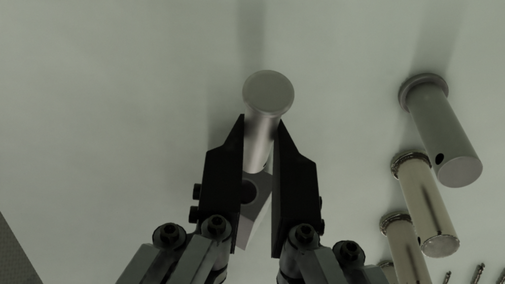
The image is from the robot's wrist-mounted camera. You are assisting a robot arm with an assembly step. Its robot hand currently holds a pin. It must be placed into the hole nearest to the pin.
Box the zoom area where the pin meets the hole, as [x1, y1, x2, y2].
[140, 70, 300, 230]
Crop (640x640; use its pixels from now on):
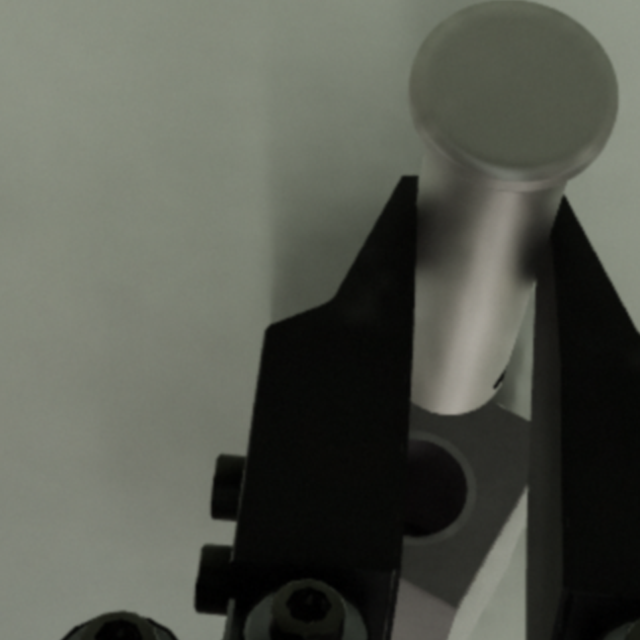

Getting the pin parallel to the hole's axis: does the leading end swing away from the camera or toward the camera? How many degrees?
toward, 6°

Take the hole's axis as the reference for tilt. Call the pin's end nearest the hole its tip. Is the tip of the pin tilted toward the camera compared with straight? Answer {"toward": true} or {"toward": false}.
{"toward": false}
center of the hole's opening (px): (415, 487)
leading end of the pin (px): (447, 361)
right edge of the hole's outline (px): (466, 499)
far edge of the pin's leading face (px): (460, 310)
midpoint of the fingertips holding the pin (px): (478, 203)
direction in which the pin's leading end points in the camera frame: [-0.09, 0.41, 0.91]
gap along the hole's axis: 35.2 mm
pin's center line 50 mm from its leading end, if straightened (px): (506, 115)
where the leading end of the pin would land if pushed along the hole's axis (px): (418, 483)
